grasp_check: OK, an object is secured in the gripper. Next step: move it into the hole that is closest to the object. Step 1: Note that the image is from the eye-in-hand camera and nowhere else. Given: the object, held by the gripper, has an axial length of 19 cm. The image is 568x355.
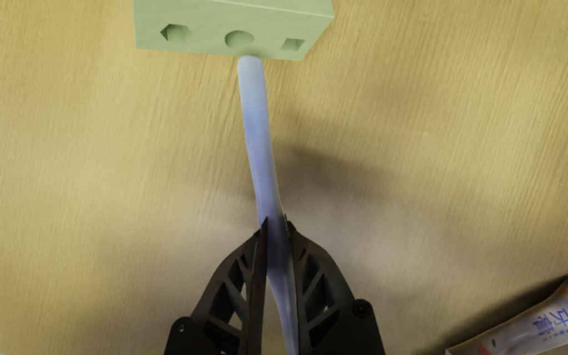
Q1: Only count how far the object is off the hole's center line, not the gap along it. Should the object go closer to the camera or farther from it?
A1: Farther
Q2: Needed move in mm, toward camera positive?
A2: -5.7 mm
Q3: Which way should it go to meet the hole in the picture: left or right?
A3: Left
